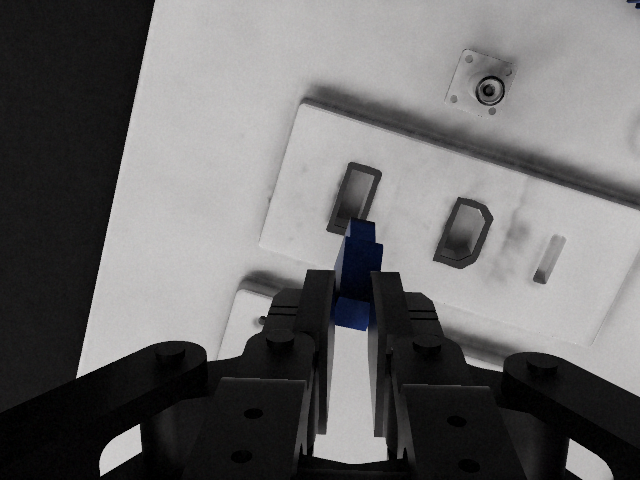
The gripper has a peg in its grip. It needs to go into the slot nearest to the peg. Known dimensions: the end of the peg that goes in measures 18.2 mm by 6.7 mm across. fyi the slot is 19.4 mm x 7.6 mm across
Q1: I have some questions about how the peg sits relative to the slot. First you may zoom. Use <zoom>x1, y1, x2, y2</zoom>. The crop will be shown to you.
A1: <zoom>230, 90, 490, 350</zoom>
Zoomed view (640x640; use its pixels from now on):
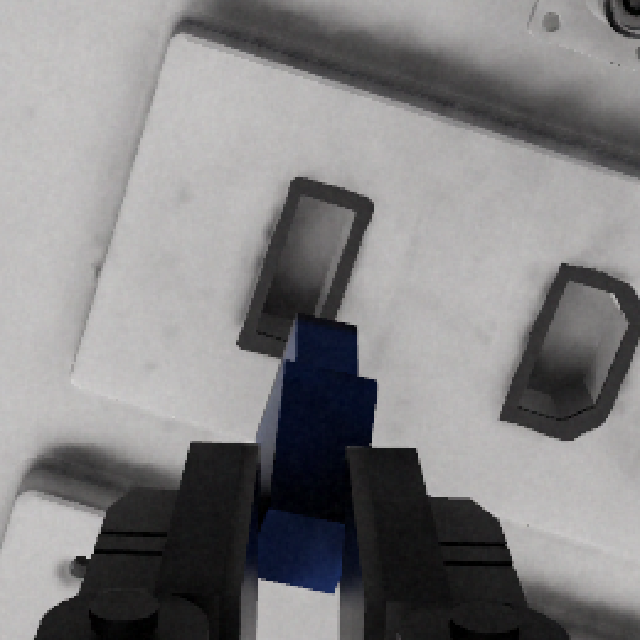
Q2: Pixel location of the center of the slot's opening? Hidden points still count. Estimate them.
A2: [305, 273]
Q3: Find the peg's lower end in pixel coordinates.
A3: [304, 383]
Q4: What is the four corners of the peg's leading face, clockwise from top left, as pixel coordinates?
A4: [297, 312], [358, 325], [312, 449], [254, 437]
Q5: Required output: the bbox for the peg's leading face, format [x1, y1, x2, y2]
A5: [254, 312, 358, 449]
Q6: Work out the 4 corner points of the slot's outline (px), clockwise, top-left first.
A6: [300, 193], [358, 211], [309, 349], [254, 332]
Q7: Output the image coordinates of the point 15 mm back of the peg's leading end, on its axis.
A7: [303, 475]
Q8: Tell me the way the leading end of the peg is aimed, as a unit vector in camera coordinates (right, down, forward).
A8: [0.05, -0.63, 0.78]
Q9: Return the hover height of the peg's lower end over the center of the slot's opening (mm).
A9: 32.9
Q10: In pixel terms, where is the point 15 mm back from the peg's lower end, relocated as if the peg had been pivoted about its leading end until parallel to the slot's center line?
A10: [305, 434]
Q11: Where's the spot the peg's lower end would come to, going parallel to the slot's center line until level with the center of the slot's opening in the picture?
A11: [304, 295]
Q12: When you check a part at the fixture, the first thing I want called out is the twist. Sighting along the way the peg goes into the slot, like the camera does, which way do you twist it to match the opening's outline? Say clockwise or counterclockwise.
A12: clockwise
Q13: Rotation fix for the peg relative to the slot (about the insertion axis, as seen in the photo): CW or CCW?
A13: CW
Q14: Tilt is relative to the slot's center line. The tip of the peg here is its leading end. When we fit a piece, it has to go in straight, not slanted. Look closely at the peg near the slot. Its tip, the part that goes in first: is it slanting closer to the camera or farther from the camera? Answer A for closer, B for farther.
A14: A
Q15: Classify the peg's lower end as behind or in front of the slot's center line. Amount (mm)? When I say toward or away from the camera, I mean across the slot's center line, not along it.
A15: 3.0 mm behind
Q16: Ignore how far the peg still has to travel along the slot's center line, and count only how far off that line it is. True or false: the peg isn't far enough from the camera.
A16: False
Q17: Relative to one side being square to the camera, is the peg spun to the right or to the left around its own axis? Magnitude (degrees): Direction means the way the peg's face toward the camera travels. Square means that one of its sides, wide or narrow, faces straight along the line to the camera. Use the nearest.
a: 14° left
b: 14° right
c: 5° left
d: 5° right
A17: b
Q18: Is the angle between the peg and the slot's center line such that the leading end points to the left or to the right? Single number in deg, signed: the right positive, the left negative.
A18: 1
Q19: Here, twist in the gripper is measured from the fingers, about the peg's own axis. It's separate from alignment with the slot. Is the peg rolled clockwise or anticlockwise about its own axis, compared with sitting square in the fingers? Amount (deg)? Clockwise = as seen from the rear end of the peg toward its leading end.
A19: 14° clockwise
